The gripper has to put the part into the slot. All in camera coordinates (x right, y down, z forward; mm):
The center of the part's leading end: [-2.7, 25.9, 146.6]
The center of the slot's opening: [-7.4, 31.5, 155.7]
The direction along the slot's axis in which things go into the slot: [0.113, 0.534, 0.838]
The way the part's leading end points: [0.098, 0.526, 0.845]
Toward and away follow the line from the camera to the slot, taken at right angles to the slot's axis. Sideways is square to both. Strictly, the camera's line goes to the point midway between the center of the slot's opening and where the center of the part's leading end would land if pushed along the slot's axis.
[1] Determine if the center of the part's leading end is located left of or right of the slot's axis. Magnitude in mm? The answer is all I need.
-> 5.4 mm right
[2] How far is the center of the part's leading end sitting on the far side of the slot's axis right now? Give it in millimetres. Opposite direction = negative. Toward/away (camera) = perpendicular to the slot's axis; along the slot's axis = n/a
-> -2.2
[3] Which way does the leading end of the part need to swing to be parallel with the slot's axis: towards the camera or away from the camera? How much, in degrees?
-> 1 deg towards
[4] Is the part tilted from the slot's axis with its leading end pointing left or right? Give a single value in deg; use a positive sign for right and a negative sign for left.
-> -1
